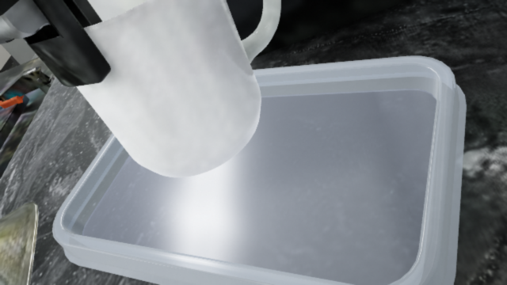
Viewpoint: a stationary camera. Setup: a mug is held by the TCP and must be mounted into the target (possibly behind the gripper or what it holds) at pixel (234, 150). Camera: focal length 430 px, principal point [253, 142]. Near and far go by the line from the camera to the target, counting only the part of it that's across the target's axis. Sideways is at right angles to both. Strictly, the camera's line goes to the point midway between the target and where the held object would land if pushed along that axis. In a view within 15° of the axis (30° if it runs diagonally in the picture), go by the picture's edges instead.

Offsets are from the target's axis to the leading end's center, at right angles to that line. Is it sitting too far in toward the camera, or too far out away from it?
Too far out away from it
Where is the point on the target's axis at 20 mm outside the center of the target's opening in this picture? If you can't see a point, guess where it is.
[218, 125]
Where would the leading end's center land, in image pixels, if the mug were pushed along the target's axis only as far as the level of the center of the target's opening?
[211, 145]
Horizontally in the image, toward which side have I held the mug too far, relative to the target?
The left.
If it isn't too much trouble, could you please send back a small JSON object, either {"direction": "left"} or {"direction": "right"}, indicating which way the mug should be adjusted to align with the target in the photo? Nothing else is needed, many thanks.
{"direction": "right"}
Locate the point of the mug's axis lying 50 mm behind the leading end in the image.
[159, 56]
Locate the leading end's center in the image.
[200, 129]
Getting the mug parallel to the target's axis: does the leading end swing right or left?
Right
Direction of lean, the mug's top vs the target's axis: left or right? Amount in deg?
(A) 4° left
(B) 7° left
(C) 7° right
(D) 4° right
D
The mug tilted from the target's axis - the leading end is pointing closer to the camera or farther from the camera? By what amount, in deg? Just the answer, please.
Farther, 2°
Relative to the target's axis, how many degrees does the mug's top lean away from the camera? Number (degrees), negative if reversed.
-2
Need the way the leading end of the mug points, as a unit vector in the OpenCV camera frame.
[0.31, 0.67, 0.67]
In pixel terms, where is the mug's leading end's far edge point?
[182, 100]
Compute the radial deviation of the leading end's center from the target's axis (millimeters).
17.0 mm
